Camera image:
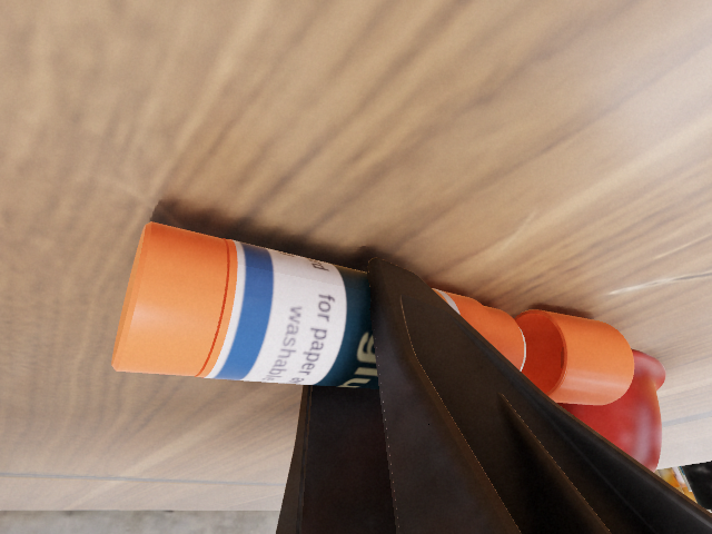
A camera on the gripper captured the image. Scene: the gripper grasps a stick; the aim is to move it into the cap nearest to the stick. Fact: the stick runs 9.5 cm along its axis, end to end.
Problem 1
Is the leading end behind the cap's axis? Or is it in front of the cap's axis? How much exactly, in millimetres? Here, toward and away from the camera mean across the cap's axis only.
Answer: 3 mm behind

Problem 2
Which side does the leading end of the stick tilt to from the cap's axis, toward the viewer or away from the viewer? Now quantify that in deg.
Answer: 11 degrees away

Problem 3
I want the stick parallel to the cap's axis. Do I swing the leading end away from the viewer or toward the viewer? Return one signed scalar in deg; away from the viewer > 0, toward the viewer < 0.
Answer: -11

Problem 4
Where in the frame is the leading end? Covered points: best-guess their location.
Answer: (496, 349)

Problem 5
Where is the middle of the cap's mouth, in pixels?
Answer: (530, 353)

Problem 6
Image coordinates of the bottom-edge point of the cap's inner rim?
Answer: (528, 395)

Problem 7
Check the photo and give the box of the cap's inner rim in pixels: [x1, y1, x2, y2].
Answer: [502, 313, 564, 396]

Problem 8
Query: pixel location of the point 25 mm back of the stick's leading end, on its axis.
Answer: (432, 340)

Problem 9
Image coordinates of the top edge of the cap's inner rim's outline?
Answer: (532, 313)

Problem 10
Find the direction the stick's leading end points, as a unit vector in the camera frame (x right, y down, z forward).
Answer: [0.84, 0.21, 0.50]

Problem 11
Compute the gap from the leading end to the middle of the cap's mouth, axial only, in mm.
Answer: 10

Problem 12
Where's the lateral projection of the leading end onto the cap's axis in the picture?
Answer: (503, 350)

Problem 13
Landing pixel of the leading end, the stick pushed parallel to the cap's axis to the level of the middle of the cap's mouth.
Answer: (523, 353)
